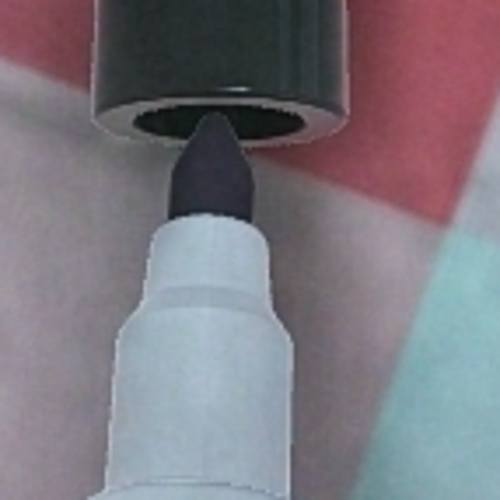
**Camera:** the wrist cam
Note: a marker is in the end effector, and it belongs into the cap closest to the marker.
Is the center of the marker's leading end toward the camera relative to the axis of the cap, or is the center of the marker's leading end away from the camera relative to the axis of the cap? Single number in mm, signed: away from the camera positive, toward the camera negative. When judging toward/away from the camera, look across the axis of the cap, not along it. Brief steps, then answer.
Leading end at (215, 116), cap at (219, 123)
Gap along the axis ≈ 1.1 mm
Pushed straight in, it lands at (215, 98)
Its miss has a component of 24.4 px toward the camera
Scale that way ≈ 3.42 px/mm
Offset = 24.4 / 3.42 = 7.1 mm
Final answer: -7.1
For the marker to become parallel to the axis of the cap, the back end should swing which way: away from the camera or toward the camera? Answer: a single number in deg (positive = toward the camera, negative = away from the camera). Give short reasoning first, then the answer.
If it were straight, the marker would be seen about 78° from end-on
It's seen about 62° from end-on
Its back end leans 78 - 62 = 16° toward the camera, so its leading end points away from the camera
Final answer: -16
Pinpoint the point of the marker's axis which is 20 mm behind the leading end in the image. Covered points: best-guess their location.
(200, 421)
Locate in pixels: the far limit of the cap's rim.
(218, 140)
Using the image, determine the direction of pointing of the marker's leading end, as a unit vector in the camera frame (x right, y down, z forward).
[0.05, -0.95, 0.30]
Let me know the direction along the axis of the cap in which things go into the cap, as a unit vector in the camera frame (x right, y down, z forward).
[0.02, -1.00, 0.03]
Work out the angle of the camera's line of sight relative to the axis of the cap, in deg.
78°
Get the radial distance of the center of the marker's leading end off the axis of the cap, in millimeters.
7.1 mm
